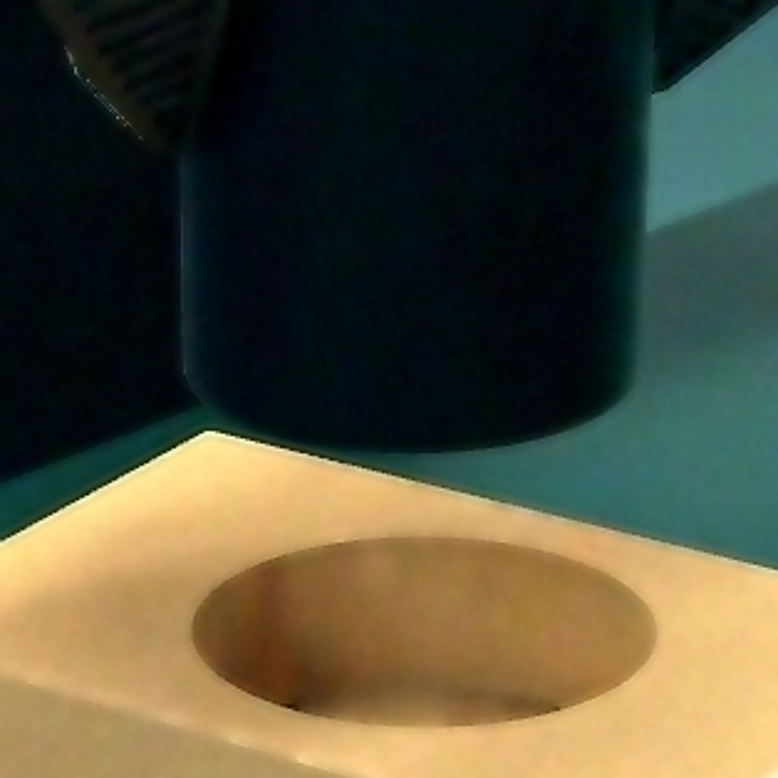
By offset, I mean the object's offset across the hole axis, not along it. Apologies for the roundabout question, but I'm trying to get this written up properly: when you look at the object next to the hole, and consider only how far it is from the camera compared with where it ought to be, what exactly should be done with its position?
Move it closer to the camera
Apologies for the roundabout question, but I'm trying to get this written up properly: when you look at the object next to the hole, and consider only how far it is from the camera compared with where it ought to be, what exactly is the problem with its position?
It's too far from the camera
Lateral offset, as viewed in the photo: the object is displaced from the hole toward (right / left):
Left
